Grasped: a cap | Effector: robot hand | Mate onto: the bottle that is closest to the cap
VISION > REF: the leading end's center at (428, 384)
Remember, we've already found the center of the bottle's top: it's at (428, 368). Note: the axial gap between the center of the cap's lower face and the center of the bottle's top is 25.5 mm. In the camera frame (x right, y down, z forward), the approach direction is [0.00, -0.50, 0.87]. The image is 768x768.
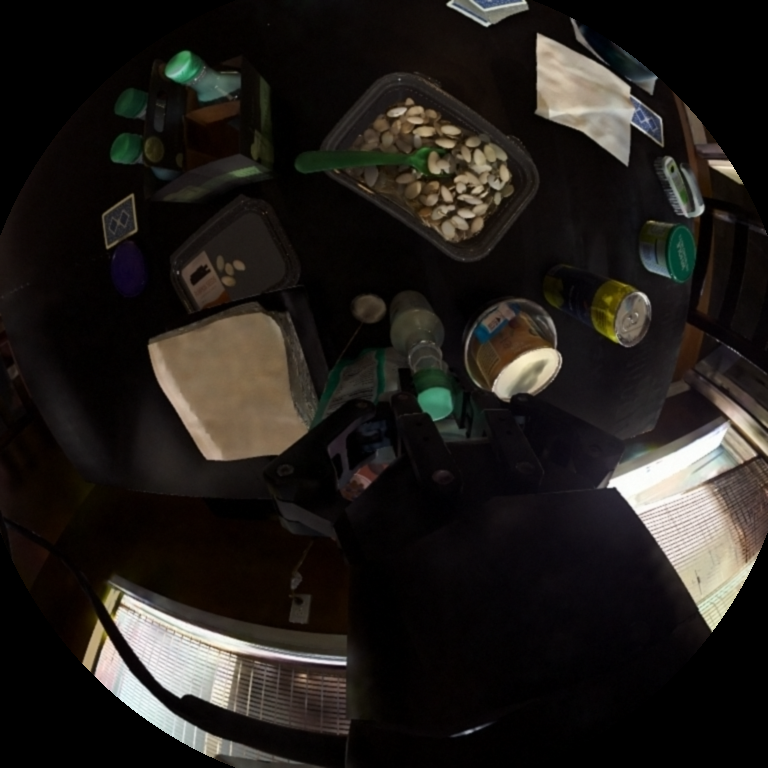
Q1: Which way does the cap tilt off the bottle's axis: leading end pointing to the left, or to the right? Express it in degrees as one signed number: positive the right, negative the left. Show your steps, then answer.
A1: Leading end at (428, 384)
10 mm back along its center line: (431, 394)
If it were straight, that would be at (431, 393)
The difference has a component of 0.1 px to the right
At about 1.76 px/mm, that's 0.1 / 1.76 = 0.1 mm
Its tail end leans asin(0.1 / 10) = 1° that way, so its leading end points to the left
So: -1

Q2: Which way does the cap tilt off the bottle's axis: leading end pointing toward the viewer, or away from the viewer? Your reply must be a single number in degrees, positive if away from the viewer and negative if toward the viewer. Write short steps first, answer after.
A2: Leading end at (428, 384)
10 mm back along its center line: (431, 394)
If it were straight, that would be at (431, 393)
The difference has a component of 1.2 px away from the viewer
At about 1.48 px/mm, that's 1.2 / 1.48 = 0.8 mm
Its tail end leans asin(0.8 / 10) = 5° that way, so its leading end points toward the viewer
So: -5

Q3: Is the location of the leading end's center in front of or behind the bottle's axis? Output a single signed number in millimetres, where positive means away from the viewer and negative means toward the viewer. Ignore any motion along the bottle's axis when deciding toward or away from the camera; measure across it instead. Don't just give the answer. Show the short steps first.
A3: Leading end at (428, 384), bottle at (428, 368)
Gap along the axis ≈ 25.5 mm
Pushed straight on, it lands at (423, 366)
Its miss has a component of 3.8 px toward the viewer
Scale that way ≈ 1.31 px/mm
Offset = 3.8 / 1.31 = 2.9 mm
So: -2.9
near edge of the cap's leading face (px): (423, 367)
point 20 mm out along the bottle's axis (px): (432, 383)
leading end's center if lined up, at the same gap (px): (433, 387)
